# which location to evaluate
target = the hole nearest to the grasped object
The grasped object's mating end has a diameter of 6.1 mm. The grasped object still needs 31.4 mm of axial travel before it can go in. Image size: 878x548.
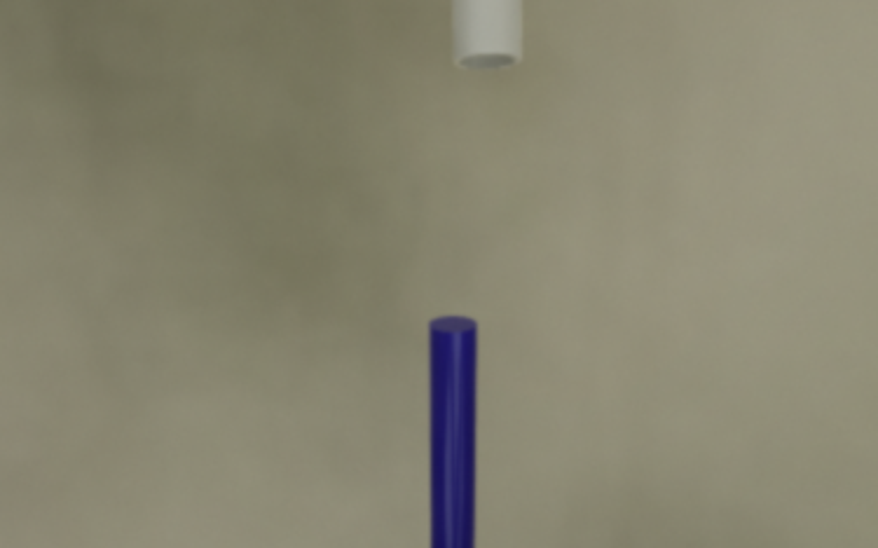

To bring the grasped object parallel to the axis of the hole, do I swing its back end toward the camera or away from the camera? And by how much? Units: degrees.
toward, 11.2°
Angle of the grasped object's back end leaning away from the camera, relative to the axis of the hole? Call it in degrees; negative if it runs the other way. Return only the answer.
+11.2
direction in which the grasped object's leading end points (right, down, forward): [-0.02, -0.92, -0.40]
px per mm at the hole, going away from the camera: 2.0
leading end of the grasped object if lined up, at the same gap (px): (486, 317)
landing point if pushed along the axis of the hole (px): (450, 51)
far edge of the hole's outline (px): (486, 68)
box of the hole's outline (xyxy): [458, 54, 515, 68]
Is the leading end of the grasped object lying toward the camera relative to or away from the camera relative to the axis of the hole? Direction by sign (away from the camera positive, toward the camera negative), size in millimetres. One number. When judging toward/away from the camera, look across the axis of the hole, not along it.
-5
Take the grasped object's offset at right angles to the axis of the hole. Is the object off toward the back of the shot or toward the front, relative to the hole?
Toward the front
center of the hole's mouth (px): (487, 61)
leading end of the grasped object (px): (452, 323)
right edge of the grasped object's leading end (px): (477, 324)
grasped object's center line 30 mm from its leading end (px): (452, 523)
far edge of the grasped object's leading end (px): (453, 316)
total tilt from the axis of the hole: 11.2°
